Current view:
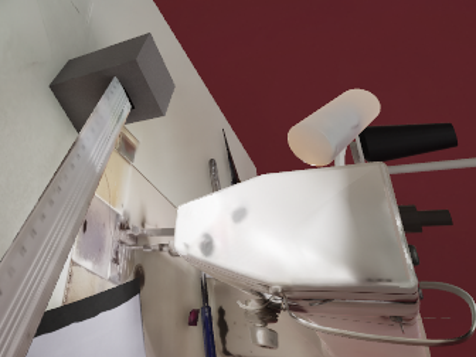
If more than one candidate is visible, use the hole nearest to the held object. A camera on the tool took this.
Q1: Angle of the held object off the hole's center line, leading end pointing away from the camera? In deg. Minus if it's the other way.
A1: 13

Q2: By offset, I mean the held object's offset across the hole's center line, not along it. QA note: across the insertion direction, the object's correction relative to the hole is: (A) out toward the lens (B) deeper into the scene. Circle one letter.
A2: B

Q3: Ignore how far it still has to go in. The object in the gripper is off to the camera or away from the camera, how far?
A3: To the camera, 3.4 mm.

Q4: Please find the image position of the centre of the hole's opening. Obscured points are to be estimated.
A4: (125, 93)

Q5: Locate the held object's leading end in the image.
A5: (123, 91)

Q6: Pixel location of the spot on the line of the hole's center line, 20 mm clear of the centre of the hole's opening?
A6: (117, 108)

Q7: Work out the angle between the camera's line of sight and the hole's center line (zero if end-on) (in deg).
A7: 38

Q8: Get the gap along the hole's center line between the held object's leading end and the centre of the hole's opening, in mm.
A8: 3.5

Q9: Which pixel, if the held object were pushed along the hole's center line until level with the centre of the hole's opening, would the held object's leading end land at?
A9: (124, 89)

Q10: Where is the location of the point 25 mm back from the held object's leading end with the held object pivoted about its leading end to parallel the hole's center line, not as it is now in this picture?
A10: (114, 110)
